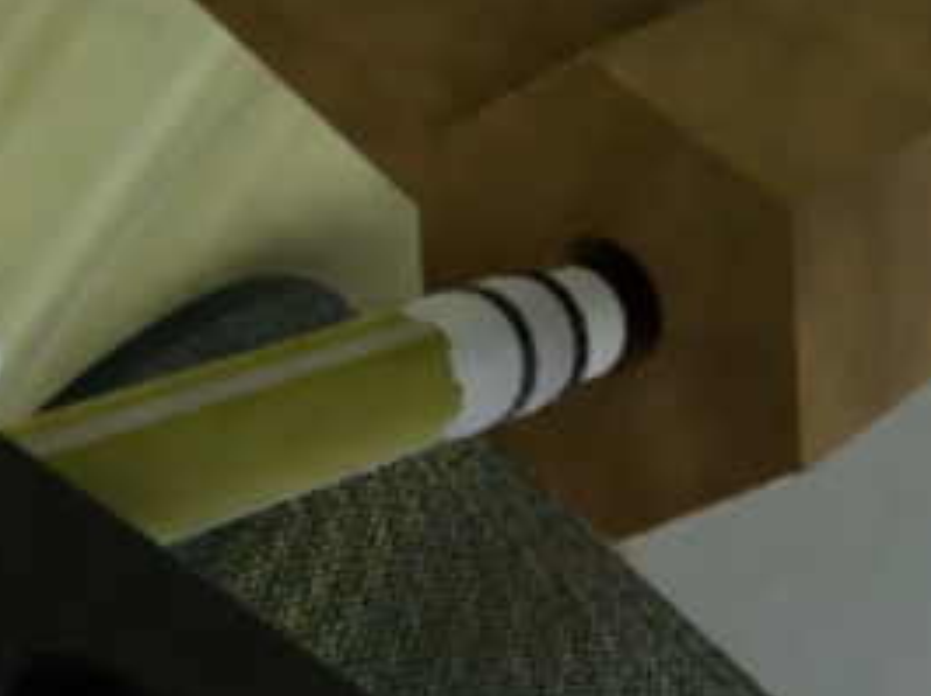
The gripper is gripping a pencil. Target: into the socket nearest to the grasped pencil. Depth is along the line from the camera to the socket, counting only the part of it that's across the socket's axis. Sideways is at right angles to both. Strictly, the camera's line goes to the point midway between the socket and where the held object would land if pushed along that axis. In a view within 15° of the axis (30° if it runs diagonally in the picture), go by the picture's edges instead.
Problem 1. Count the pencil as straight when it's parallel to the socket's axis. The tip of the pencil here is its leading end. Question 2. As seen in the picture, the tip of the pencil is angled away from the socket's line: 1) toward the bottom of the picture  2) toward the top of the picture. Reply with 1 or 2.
1

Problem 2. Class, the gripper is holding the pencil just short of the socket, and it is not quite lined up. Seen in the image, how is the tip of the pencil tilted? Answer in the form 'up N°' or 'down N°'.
down 7°

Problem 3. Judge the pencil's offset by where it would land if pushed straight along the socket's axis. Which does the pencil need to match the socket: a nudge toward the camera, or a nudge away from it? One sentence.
It needs a nudge toward the camera.

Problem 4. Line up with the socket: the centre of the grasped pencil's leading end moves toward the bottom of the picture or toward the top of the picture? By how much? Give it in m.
0.000 m
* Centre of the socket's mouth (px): [600, 304]
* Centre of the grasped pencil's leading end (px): [584, 319]
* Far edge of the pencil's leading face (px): [546, 341]
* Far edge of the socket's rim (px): [551, 332]
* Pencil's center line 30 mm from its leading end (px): [252, 430]
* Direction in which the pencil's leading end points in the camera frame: [0.61, -0.05, 0.79]

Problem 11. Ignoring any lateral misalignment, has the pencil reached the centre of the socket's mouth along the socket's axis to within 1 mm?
Yes
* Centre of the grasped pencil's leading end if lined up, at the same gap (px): [593, 308]
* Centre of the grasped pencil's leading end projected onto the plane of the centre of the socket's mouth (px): [590, 316]
